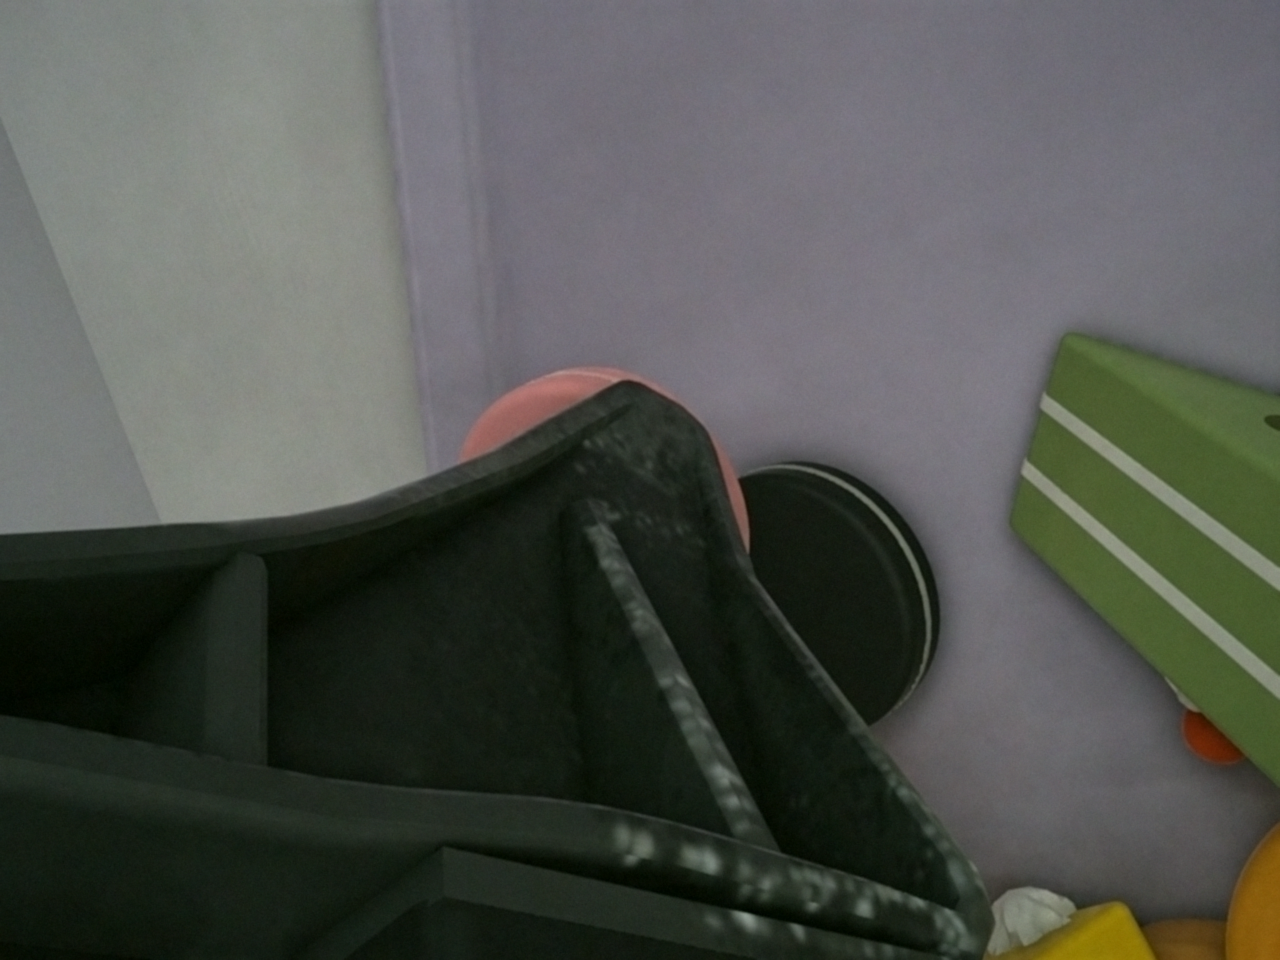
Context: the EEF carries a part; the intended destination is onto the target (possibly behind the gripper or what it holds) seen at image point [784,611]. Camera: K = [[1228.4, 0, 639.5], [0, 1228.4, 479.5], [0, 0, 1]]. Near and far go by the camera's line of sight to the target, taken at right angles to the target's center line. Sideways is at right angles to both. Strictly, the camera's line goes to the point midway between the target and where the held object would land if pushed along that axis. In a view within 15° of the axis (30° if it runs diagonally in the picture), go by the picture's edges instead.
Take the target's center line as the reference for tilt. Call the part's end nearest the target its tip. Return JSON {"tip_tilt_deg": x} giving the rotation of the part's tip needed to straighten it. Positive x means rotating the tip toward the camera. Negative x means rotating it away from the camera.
{"tip_tilt_deg": 7.3}
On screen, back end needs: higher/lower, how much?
Higher, 6.3°
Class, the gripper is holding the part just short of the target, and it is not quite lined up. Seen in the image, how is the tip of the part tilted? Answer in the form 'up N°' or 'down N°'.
up 6.3°
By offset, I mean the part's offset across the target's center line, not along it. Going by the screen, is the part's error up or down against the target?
The error is up on the screen.
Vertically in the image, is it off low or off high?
High
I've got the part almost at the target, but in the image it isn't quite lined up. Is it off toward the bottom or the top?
top
